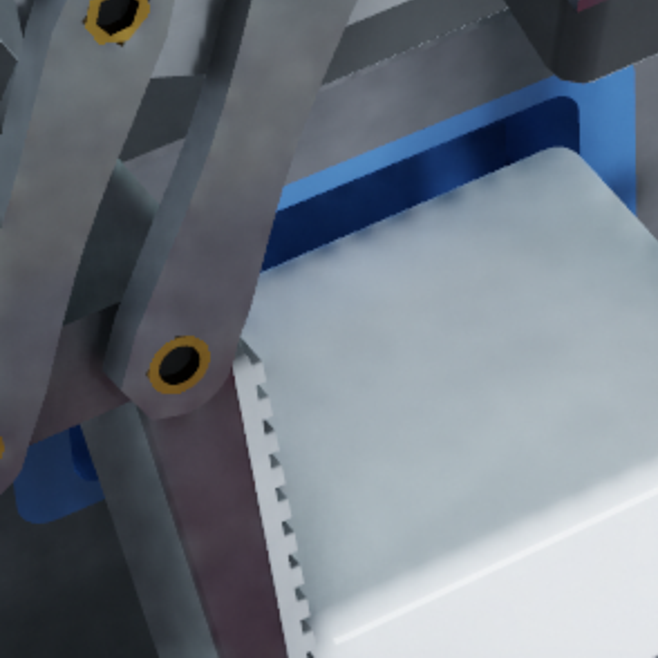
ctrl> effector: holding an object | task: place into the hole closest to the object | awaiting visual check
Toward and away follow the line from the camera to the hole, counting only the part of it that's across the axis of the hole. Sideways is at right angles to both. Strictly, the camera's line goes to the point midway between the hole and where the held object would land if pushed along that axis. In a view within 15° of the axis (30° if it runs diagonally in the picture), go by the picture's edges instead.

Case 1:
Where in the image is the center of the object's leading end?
(337, 322)
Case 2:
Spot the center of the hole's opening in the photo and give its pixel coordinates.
(327, 288)
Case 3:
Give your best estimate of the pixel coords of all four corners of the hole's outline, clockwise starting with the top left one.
(51, 304), (578, 87), (583, 273), (76, 490)
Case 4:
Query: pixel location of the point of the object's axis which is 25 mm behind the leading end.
(452, 461)
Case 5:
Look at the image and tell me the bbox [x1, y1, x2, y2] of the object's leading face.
[79, 131, 579, 513]
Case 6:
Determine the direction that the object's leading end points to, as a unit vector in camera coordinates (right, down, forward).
[-0.52, -0.54, 0.66]
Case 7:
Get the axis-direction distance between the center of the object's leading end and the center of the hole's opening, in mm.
2.3
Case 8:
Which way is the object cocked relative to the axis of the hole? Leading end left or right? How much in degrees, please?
3° left
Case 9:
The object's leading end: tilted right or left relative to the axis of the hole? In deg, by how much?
3° left
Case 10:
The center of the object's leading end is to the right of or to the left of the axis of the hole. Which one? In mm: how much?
1.2 mm left
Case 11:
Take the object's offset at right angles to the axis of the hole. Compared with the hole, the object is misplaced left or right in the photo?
Left
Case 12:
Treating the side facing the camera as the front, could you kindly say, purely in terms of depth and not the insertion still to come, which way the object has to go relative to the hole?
Toward the front
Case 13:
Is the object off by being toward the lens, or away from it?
Away from the lens, 2.7 mm.
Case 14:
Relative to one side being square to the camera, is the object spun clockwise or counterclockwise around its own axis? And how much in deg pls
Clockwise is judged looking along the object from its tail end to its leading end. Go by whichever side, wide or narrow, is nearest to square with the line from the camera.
23° clockwise
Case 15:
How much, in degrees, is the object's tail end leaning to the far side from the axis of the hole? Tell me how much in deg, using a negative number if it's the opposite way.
-5
